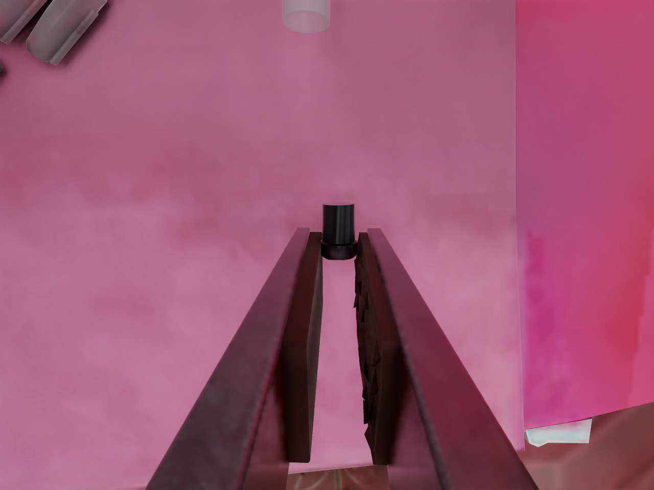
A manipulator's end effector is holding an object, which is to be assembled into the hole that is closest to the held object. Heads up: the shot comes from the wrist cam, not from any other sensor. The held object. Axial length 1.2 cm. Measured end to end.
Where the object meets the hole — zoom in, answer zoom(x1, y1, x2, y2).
zoom(210, 0, 560, 350)
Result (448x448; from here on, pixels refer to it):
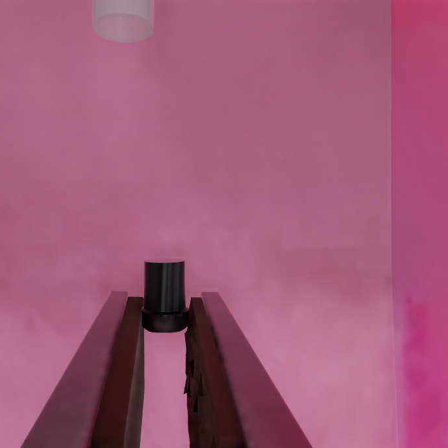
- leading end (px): [164, 260]
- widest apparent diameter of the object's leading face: 42 px
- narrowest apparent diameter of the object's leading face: 4 px
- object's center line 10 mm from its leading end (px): [164, 317]
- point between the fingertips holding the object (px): [163, 345]
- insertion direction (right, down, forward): [0.02, -0.98, -0.22]
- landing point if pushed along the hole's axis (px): [170, 21]
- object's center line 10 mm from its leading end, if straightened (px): [162, 317]
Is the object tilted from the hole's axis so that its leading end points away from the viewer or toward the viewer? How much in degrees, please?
toward, 1.0°
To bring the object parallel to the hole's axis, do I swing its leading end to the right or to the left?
right
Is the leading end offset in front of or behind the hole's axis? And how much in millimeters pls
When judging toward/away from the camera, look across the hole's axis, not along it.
in front, 3 mm
